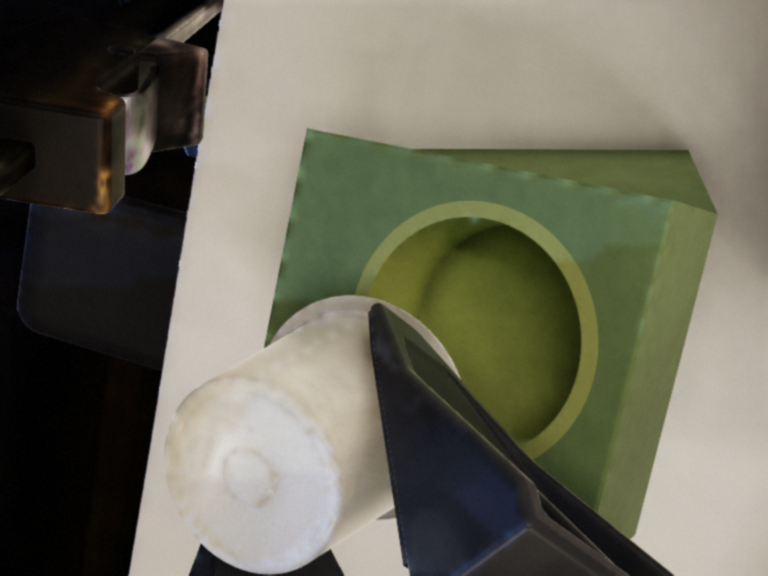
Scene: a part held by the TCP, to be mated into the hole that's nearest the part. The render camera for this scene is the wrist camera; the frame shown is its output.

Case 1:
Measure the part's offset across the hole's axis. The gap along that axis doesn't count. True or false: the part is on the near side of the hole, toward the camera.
False
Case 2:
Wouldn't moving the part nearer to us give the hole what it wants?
Yes
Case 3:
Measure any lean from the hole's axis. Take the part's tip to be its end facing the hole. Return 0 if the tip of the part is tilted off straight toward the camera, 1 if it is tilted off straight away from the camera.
1
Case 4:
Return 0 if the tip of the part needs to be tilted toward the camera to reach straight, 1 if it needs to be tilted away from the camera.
0
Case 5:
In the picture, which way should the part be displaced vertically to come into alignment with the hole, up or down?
Up
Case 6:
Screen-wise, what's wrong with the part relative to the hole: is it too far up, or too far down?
It's too far down on the screen.
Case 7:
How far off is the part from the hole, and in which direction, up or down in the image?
11.5 mm down
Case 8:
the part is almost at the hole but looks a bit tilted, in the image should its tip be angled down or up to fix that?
its tip should be angled down.
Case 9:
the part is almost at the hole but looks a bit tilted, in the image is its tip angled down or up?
its tip is angled up.
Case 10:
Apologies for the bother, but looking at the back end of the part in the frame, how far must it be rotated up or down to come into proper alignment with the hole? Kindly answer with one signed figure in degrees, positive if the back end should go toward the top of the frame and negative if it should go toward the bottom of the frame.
+10°
